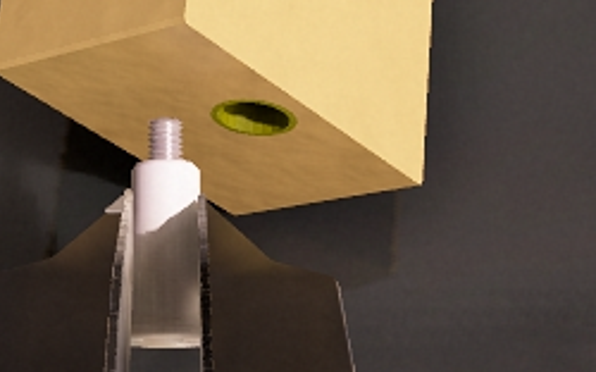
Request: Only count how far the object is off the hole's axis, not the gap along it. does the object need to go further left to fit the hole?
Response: no
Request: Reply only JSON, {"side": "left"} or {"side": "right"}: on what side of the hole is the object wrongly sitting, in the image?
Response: {"side": "left"}
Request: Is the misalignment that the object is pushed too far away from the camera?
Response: No
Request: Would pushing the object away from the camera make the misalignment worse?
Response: No
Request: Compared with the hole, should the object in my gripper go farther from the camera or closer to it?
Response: It should go farther from the camera.
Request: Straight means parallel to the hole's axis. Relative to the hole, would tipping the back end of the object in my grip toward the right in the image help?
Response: No
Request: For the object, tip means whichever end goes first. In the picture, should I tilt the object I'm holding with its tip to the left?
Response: No
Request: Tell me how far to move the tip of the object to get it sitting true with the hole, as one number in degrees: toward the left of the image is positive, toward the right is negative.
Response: -7°
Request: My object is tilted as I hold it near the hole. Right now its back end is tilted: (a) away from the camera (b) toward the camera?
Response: a
